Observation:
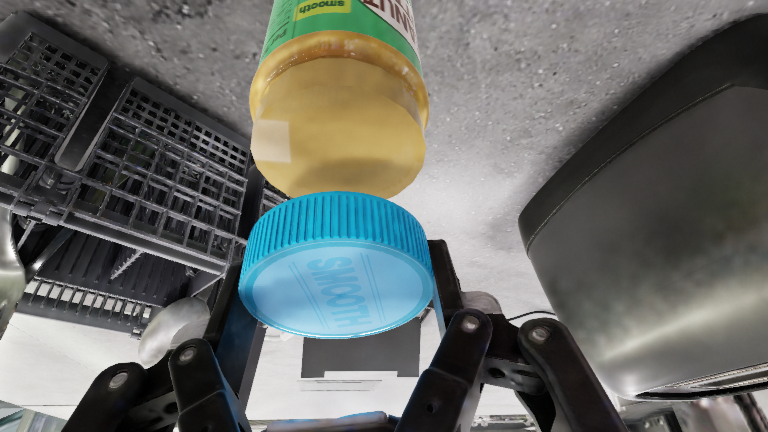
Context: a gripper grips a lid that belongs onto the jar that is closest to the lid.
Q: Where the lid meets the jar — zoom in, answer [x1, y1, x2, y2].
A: [190, 60, 540, 410]
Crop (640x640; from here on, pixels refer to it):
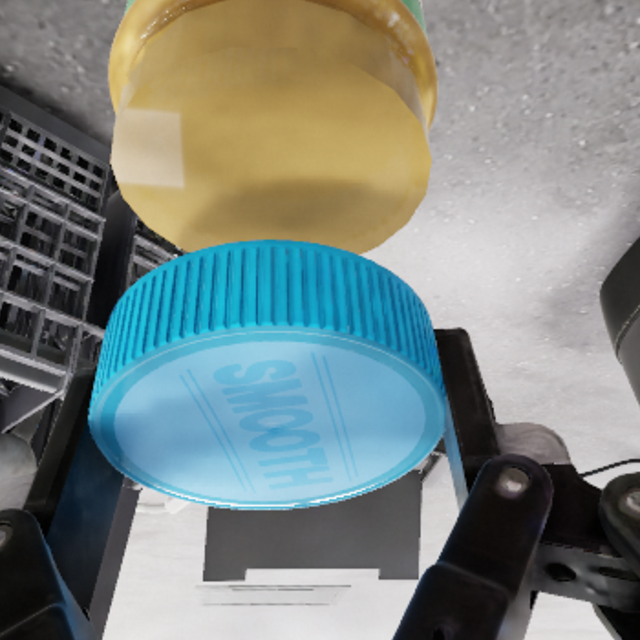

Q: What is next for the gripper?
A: Swing the lid's back end 6.9° to the far side, pivoting on its leading end. Shift the lid 28.0 mm to the near side. Then slide it straight on.

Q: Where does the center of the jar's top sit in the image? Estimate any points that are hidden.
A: [274, 179]

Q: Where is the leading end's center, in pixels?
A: [273, 353]

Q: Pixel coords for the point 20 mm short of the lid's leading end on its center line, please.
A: [273, 433]

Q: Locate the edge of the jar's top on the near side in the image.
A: [278, 44]

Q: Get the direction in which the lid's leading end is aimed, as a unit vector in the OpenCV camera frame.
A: [-0.07, -0.75, 0.66]

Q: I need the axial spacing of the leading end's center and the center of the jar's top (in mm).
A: 26.2 mm

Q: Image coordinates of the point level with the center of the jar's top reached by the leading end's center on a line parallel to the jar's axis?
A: [276, 259]
